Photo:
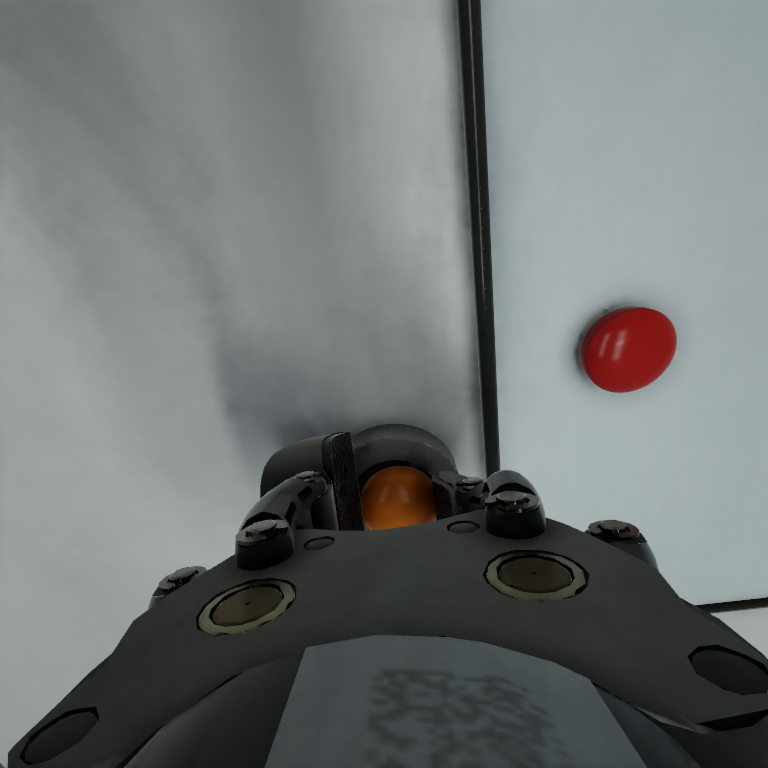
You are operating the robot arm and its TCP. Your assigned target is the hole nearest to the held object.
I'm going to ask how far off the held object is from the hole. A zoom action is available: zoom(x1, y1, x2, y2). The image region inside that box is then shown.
zoom(310, 390, 470, 550)
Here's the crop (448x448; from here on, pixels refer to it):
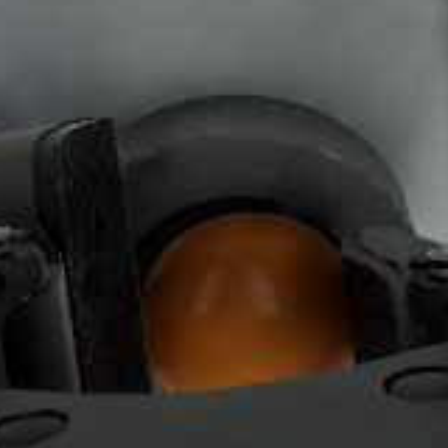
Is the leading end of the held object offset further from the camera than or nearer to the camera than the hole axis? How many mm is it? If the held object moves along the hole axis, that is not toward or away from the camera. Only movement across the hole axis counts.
1.6 mm nearer
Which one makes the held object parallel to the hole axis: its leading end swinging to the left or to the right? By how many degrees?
0°
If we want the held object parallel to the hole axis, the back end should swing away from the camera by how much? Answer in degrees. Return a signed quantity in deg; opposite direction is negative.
1
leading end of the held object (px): (249, 298)
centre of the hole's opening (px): (237, 296)
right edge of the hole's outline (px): (357, 289)
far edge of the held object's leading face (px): (254, 381)
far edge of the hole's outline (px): (243, 388)
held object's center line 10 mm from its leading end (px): (253, 348)
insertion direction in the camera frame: [-0.01, -0.40, 0.91]
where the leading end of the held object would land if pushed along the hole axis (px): (248, 287)
